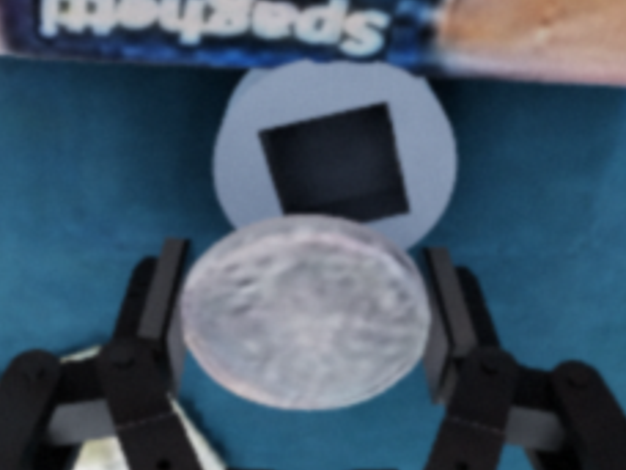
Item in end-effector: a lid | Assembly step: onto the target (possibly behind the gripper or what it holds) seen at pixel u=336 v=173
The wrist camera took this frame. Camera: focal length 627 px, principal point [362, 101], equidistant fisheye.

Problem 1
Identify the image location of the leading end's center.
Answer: [304, 315]
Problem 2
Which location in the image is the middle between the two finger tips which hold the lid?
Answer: [305, 274]
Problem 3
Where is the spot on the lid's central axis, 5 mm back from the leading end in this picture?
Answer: [304, 328]
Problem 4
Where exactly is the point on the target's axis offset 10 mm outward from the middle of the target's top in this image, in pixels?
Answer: [339, 194]
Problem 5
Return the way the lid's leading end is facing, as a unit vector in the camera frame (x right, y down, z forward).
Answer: [-0.08, -0.39, 0.92]
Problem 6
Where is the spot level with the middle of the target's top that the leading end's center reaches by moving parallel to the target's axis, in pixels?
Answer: [303, 283]
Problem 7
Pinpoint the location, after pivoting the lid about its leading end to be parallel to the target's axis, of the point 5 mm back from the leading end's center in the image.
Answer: [305, 328]
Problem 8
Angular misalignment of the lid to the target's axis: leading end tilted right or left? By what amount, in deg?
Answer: 1° right
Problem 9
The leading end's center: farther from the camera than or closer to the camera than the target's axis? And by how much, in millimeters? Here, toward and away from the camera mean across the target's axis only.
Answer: 33 mm farther
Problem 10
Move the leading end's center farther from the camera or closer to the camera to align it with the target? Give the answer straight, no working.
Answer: closer
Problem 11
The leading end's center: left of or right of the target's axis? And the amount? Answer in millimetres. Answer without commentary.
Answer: 10 mm left
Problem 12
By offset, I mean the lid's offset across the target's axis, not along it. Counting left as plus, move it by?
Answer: -10 mm
